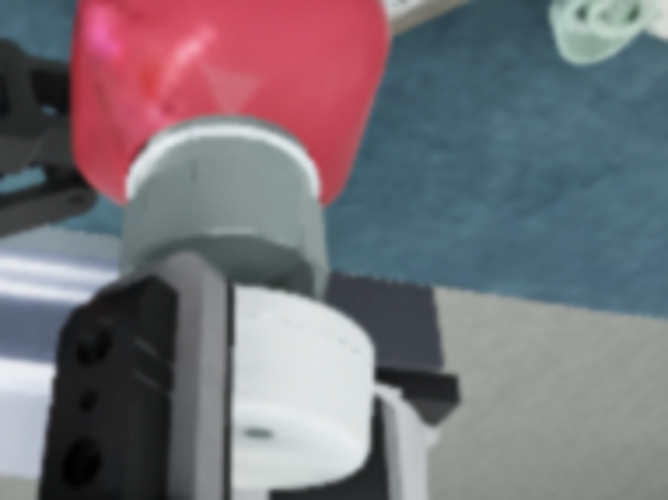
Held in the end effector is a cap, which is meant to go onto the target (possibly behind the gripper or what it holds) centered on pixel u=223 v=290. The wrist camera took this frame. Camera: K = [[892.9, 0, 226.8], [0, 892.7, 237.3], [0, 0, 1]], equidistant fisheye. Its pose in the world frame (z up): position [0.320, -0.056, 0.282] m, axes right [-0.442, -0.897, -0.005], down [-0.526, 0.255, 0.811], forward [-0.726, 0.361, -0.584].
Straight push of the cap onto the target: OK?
Not yet. Swing the cap's rear end 6° right and 4° towards the camera, pivoting on its leading end. Move the cap 3 mm left and 2 mm away from the camera. Then push it straight on.
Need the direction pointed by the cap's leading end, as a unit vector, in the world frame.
[0.02, -0.13, -0.99]
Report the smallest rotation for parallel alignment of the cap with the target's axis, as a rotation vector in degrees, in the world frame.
[7, 1, 0]
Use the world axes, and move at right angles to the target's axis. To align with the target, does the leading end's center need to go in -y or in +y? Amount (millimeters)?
+y, 4 mm
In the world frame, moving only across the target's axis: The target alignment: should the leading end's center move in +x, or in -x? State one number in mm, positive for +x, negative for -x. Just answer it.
-1
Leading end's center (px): x=244, y=346
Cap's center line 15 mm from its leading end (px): x=233, y=436
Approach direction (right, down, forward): [0.00, -0.81, 0.58]
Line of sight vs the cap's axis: 66°
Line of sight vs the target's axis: 58°
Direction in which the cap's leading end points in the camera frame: [0.11, -0.85, 0.52]
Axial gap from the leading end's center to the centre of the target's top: 12 mm
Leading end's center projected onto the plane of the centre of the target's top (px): x=243, y=282
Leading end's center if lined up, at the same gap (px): x=223, y=354
